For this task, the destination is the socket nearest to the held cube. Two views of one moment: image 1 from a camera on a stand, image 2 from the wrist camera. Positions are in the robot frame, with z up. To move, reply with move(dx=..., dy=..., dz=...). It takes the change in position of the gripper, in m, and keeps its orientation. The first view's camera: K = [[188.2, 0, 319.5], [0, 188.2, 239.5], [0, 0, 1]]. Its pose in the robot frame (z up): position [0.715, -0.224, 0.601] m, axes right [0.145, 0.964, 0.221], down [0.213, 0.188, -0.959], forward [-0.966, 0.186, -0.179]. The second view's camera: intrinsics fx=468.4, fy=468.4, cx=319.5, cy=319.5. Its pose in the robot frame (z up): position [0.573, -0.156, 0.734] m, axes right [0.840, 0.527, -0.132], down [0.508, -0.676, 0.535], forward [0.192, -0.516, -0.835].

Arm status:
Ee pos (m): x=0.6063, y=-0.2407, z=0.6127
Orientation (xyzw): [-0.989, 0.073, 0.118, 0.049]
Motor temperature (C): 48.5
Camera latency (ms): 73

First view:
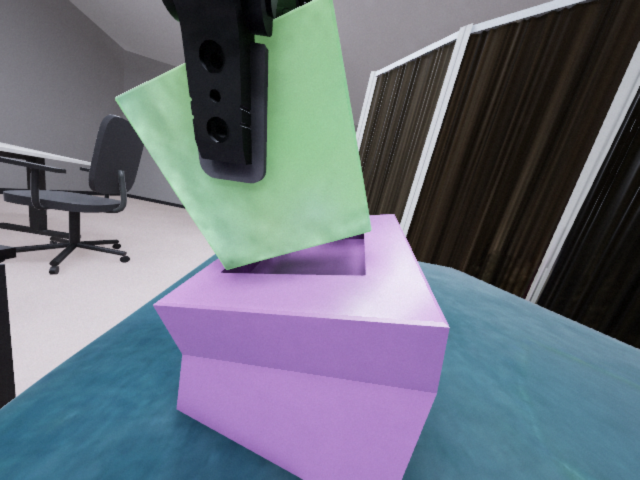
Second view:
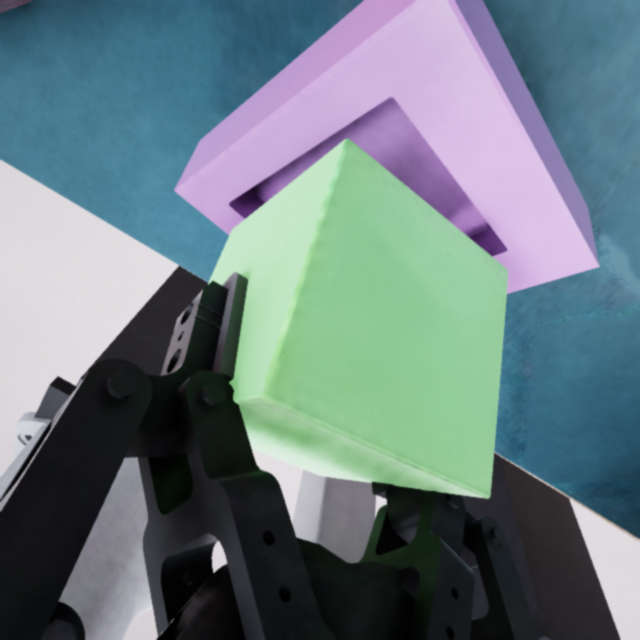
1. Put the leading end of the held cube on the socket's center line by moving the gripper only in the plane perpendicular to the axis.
move(dx=0.0005, dy=0.0002, dz=0.0000)
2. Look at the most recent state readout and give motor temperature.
48.5 C
